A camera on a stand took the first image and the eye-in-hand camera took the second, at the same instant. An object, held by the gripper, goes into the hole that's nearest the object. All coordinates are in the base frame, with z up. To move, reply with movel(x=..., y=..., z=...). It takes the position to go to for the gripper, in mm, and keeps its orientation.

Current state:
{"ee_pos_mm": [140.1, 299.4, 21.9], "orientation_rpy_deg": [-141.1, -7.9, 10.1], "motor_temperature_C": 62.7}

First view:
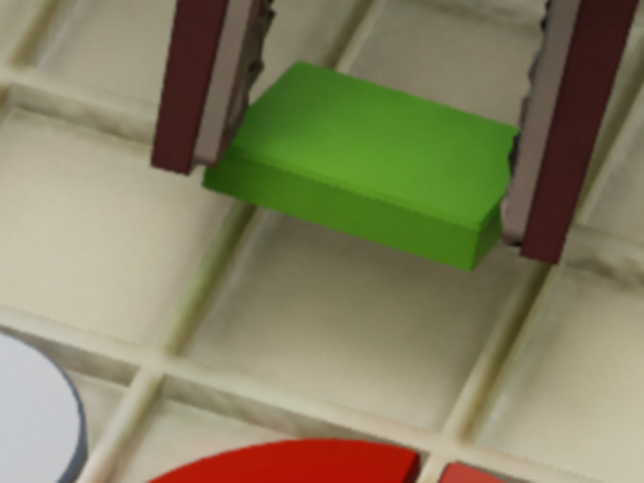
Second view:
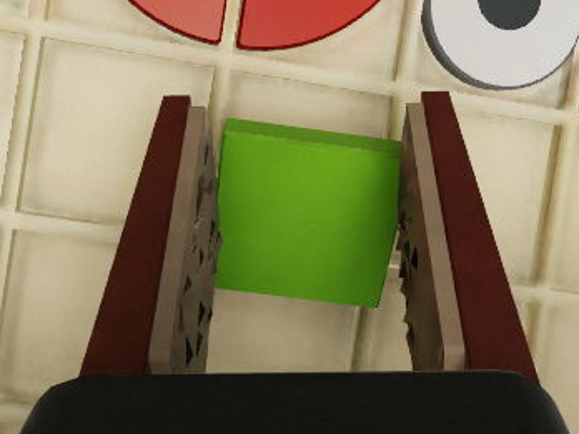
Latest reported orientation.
[-141.1, -7.9, 10.1]

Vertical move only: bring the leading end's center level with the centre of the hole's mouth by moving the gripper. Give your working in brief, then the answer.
Now at [140.1, 299.4, 21.9]
Move by [0.0, 0.0, -8.9]
x: 140.1 + 0.0 = 140.1
y: 299.4 + 0.0 = 299.4
z: 21.9 - 8.9 = 13.0
So: movel(x=140.1, y=299.4, z=13.0)

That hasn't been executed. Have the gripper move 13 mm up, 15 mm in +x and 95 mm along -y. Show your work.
Now at [140.1, 299.4, 21.9]
Move by [15.0, -95.0, 13.0]
x: 140.1 + 15.0 = 155.1
y: 299.4 - 95.0 = 204.4
z: 21.9 + 13.0 = 34.9
So: movel(x=155.1, y=204.4, z=34.9)
